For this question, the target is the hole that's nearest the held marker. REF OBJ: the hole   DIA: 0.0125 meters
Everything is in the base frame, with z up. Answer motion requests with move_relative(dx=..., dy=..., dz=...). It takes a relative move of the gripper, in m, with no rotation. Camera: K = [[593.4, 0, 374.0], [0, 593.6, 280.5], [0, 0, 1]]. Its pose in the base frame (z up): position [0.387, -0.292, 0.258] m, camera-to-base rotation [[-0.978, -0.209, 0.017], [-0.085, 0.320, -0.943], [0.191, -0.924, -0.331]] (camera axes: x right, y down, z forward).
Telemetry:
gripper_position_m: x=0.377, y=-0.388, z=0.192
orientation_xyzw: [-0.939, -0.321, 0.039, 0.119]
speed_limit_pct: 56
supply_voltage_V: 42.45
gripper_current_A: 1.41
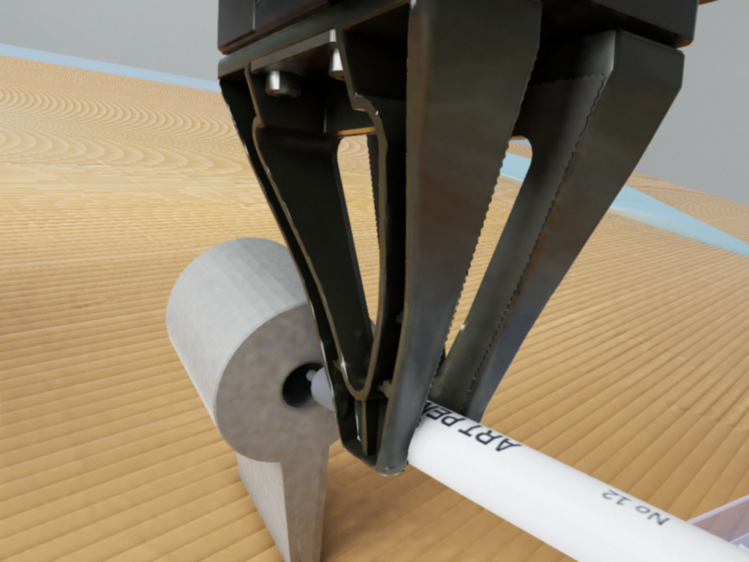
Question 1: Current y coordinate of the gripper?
-0.388 m
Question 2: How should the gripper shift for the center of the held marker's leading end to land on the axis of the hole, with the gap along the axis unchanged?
move_relative(dx=0.000, dy=0.000, dz=-0.003)
